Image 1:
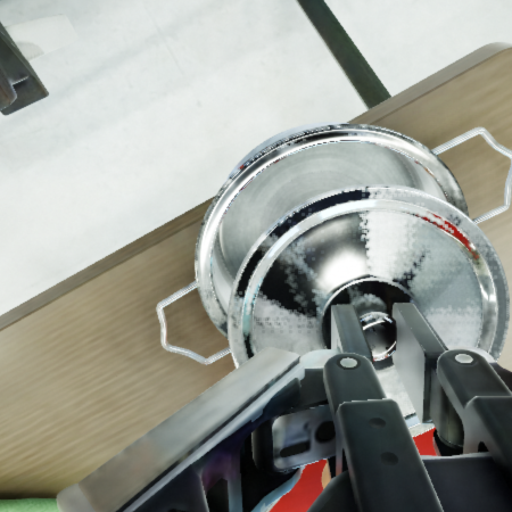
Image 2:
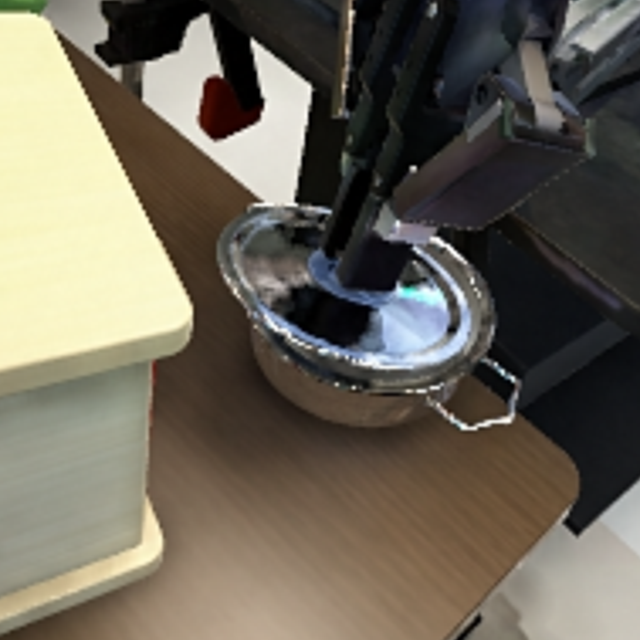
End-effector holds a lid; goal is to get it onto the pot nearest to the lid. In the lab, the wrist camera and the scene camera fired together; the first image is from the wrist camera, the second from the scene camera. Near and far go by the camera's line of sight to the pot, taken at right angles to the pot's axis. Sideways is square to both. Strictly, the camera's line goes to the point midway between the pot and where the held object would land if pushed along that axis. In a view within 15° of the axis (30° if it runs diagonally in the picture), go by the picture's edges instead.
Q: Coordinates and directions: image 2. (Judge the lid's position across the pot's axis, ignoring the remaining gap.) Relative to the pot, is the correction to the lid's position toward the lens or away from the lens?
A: Away from the lens
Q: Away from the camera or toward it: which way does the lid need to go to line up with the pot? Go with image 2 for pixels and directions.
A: away
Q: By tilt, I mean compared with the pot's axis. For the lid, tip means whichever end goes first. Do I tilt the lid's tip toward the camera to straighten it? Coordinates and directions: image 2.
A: No.
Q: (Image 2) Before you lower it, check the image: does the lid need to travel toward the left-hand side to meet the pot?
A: No
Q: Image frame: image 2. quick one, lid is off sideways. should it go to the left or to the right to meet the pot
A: to the right
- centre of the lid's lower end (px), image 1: (368, 322)
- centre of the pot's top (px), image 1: (337, 264)
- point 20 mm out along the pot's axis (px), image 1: (352, 295)
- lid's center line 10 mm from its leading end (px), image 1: (374, 335)
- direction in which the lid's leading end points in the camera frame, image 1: [-0.04, -0.27, 0.96]
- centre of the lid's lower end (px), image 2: (348, 283)
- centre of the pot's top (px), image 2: (374, 292)
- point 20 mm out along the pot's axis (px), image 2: (384, 255)
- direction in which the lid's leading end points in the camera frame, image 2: [-0.41, 0.82, 0.41]
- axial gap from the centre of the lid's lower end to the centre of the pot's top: 14.8 mm
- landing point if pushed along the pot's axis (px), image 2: (342, 311)
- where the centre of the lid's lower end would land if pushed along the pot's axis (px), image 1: (356, 298)
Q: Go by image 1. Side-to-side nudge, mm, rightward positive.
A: -0.9 mm
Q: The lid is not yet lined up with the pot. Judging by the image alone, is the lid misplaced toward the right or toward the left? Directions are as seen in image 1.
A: Toward the right
